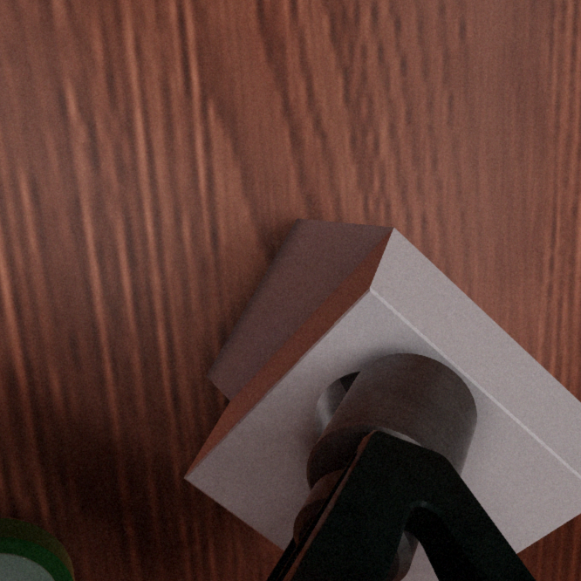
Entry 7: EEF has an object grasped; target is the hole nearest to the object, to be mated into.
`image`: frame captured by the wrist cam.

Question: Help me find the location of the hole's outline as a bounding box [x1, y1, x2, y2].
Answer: [314, 370, 439, 476]
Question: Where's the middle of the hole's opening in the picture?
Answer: (376, 425)
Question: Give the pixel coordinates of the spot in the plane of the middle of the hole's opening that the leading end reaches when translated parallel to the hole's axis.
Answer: (416, 393)
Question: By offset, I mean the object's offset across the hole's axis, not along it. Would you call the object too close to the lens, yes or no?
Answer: Yes
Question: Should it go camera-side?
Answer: No.
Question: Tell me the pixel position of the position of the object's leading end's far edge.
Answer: (401, 457)
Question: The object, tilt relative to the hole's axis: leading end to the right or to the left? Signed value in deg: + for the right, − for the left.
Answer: 7
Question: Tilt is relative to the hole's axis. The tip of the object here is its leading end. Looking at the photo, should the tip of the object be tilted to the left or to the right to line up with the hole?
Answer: To the left.
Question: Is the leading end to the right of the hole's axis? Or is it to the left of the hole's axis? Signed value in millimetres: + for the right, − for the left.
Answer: 6.4
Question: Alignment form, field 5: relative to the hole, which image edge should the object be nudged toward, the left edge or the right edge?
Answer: Left edge
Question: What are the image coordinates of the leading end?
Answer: (413, 408)
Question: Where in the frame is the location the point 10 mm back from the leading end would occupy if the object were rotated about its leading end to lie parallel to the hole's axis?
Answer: (407, 437)
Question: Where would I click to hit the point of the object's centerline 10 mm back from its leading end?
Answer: (400, 437)
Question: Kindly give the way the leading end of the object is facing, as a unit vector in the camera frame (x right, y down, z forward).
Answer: [0.28, -0.55, 0.78]
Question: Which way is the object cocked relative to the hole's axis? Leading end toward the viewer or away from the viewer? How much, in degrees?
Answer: 2 degrees toward
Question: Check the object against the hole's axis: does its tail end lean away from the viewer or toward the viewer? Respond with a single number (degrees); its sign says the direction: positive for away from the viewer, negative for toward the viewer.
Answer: 2
